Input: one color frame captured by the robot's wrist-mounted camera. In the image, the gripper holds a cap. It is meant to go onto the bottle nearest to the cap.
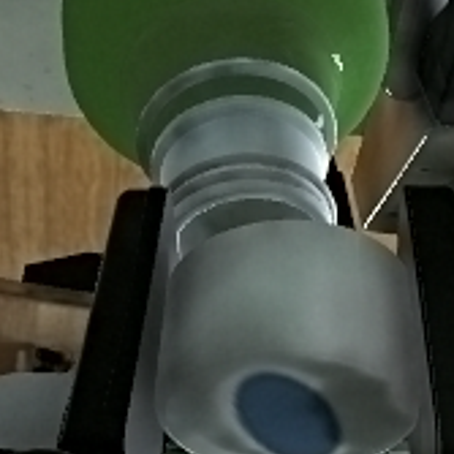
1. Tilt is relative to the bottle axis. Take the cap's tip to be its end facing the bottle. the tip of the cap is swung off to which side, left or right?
right

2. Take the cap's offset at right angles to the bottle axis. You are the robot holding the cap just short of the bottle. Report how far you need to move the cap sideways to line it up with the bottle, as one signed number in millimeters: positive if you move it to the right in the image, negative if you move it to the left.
-4.7 mm

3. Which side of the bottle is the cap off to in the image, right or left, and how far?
Right, 4.7 mm

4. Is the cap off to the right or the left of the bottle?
It's off to the right.

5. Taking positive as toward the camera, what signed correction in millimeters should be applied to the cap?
-10.7 mm
